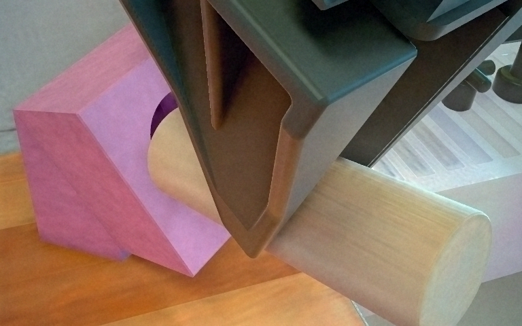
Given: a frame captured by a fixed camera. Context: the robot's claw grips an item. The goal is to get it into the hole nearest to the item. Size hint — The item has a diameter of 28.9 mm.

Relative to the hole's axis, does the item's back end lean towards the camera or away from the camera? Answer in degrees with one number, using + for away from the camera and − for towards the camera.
7
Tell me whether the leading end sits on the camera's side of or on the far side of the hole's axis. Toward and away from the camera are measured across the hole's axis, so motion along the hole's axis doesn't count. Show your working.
Leading end at [186, 149], hole at [191, 132]
Gap along the axis ≈ 13.9 mm
Pushed straight in, it lands at [161, 146]
Its miss has a component of 27.9 px towards the camera
Scale that way ≈ 2.64 px/mm
Offset = 27.9 / 2.64 = 10.6 mm
Final answer: camera's side
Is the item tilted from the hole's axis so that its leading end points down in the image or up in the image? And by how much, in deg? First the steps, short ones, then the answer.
Leading end at [186, 149]
50 mm back along its center line: [314, 210]
If it were straight, that would be at [307, 164]
The difference has a component of 45.9 px down in the image
At about 4.18 px/mm, that's 45.9 / 4.18 = 11.0 mm
Its back end leans asin(11.0 / 50) = 13° that way, so its leading end points up in the image
Final answer: up, 13°
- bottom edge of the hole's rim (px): [186, 179]
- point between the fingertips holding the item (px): [280, 210]
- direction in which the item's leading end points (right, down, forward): [-0.70, -0.31, 0.65]
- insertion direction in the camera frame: [-0.66, -0.09, 0.75]
